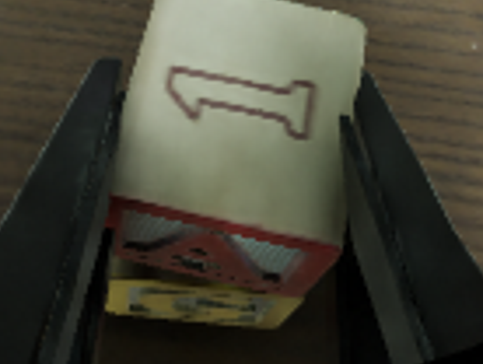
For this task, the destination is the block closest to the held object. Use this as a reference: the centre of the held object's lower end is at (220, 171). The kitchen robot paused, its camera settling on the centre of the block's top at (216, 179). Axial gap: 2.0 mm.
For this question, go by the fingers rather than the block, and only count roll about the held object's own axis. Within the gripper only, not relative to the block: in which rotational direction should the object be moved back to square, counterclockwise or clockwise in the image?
Counterclockwise
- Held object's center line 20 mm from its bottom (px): (236, 125)

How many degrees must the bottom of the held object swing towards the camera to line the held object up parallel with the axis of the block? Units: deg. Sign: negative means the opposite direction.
-1

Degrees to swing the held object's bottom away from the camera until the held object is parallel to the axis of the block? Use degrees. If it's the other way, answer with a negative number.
+1
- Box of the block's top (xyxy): [105, 75, 310, 299]

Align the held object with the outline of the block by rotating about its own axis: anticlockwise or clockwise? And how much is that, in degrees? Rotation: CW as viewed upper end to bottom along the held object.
7 degrees anticlockwise

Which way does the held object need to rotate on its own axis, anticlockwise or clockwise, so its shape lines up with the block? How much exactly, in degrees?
7 degrees anticlockwise
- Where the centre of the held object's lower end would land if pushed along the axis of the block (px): (219, 175)

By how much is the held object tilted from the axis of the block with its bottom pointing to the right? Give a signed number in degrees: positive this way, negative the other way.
0
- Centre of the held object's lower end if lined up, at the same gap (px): (218, 175)
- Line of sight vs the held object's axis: 18 degrees
